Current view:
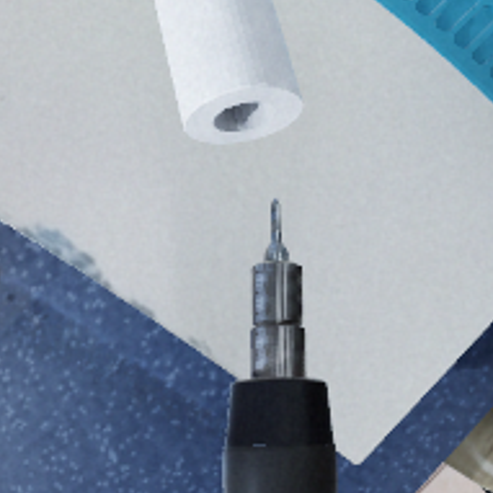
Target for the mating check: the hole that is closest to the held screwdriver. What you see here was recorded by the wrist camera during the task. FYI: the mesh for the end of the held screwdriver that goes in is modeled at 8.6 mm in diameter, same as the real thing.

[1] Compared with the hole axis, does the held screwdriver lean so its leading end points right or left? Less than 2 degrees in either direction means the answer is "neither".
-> Right
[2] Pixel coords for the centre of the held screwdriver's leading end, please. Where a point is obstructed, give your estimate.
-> [275, 198]
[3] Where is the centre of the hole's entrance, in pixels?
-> [244, 117]
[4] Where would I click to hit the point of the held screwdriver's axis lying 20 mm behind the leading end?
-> [277, 317]
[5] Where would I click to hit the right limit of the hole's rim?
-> [275, 110]
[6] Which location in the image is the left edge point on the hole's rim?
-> [212, 124]
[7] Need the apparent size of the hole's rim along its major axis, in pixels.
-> 64
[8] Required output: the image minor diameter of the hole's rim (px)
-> 27
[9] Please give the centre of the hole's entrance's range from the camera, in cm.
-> 11.2 cm
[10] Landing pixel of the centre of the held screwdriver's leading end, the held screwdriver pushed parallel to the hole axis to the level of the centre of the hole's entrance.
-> [254, 116]
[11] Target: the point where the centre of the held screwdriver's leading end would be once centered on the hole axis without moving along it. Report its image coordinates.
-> [264, 199]
